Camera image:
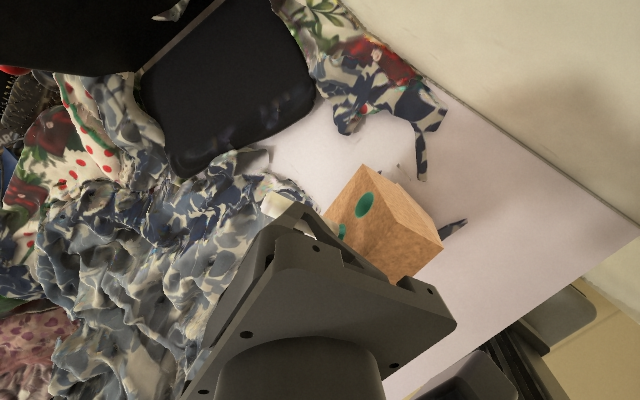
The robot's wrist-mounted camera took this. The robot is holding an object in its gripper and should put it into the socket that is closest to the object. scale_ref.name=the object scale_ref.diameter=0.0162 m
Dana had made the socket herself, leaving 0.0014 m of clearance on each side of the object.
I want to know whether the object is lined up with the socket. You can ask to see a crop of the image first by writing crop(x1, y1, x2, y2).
crop(250, 160, 370, 280)
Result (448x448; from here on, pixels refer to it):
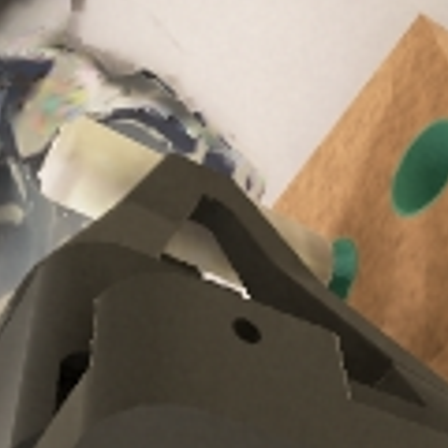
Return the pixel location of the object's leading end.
(319, 278)
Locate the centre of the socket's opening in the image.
(326, 284)
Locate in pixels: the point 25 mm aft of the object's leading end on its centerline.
(209, 225)
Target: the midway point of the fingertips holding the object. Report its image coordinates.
(175, 204)
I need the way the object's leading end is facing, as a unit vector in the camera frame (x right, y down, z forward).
[0.86, 0.44, 0.26]
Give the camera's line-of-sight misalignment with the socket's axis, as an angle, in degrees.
63
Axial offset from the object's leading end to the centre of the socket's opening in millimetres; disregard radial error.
3.2 mm
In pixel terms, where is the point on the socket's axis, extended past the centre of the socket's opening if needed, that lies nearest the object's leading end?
(313, 278)
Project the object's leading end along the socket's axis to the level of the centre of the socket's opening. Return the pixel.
(331, 284)
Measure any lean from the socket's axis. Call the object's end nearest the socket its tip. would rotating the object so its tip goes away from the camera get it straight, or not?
yes
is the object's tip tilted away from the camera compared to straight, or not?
no
